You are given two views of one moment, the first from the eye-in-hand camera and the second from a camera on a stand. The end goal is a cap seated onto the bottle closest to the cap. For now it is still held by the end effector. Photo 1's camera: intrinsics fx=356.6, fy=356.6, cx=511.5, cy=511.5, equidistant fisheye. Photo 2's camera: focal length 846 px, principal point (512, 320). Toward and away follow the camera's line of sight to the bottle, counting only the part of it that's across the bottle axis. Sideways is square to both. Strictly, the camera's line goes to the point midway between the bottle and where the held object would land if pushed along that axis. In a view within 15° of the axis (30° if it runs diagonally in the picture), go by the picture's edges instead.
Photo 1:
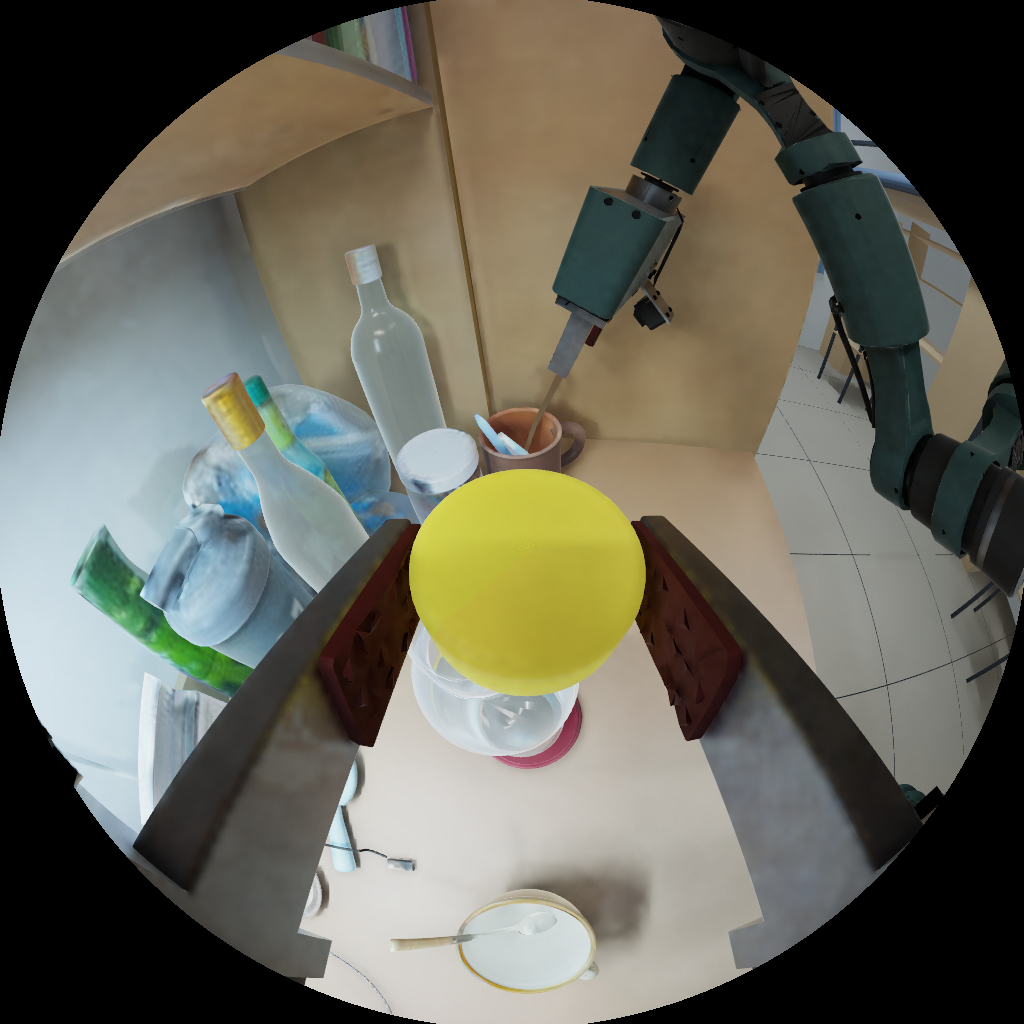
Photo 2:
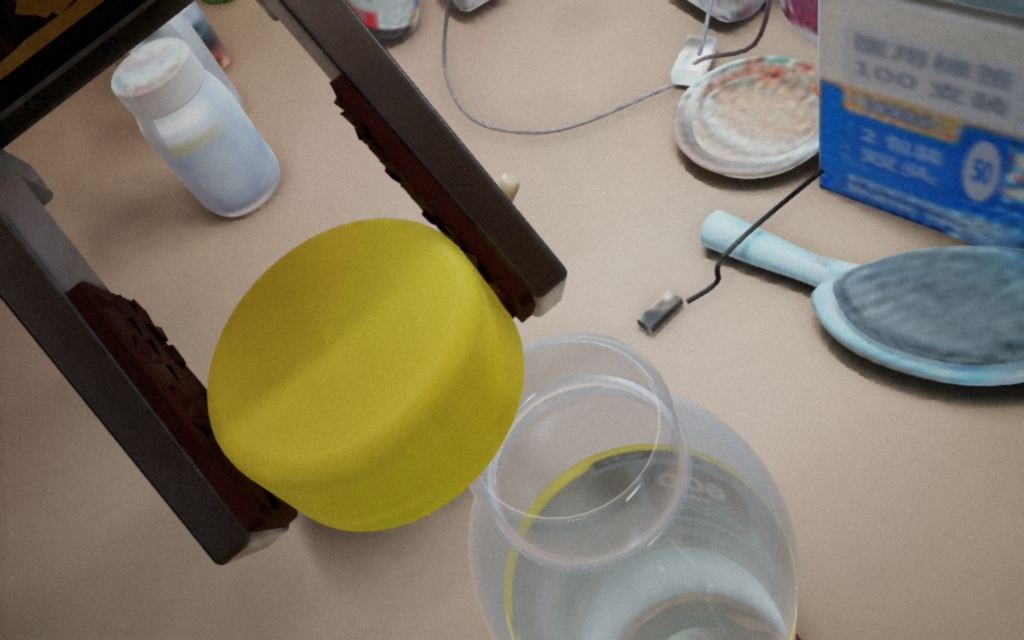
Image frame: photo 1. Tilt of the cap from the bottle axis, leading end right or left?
Left
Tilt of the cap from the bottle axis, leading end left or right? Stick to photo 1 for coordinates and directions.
Left
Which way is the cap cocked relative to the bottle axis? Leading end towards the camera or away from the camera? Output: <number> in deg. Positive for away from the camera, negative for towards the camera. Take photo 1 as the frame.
+3.1
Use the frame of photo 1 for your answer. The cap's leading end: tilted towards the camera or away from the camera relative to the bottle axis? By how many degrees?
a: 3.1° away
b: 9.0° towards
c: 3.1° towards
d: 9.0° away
a
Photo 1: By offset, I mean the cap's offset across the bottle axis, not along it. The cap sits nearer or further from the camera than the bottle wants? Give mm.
Nearer, 11.5 mm.
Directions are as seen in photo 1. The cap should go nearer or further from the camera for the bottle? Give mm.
Further, 11.5 mm.
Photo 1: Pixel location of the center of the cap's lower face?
(526, 596)
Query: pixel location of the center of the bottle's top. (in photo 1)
(465, 622)
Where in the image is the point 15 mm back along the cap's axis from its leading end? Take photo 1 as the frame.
(528, 557)
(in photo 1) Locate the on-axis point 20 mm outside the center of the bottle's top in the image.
(447, 589)
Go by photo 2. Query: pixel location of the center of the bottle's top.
(562, 425)
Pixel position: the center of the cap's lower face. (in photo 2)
(393, 394)
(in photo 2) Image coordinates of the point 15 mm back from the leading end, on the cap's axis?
(338, 342)
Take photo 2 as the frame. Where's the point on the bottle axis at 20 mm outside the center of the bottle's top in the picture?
(529, 364)
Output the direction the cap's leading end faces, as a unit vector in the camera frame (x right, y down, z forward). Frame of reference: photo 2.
[0.37, 0.51, 0.78]
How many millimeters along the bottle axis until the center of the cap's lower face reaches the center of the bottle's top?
26.9 mm
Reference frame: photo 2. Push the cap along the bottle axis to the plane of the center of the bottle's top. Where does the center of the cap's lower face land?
(457, 471)
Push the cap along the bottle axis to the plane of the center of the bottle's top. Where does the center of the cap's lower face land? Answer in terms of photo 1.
(532, 639)
